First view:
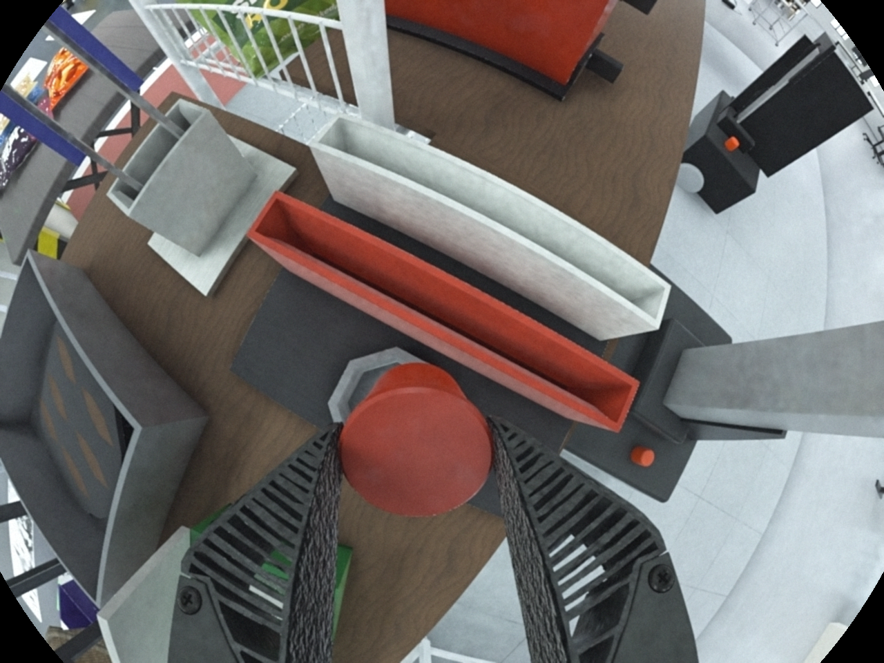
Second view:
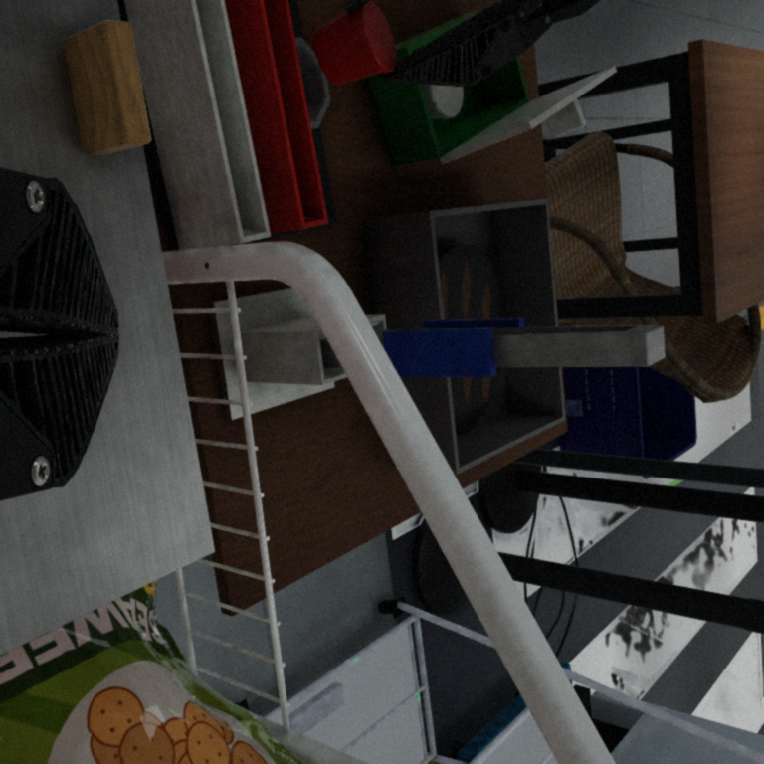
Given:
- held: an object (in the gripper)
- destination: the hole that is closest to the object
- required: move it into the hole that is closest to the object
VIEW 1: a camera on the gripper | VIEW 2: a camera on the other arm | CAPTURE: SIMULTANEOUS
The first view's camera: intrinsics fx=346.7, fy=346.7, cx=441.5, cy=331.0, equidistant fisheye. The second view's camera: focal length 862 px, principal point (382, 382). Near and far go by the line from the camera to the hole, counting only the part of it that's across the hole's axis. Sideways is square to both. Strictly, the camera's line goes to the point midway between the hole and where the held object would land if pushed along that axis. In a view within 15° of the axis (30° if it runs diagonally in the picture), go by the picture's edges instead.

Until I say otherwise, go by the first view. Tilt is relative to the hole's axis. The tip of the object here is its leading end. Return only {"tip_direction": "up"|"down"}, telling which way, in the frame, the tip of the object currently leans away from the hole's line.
{"tip_direction": "up"}

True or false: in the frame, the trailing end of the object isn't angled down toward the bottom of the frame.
False

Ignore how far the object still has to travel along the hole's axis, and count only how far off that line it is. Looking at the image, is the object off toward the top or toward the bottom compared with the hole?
It's off toward the top of the image.

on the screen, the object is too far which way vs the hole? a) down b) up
b

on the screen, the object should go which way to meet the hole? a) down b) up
a

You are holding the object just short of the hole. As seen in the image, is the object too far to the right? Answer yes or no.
Yes

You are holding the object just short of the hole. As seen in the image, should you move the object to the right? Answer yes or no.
No
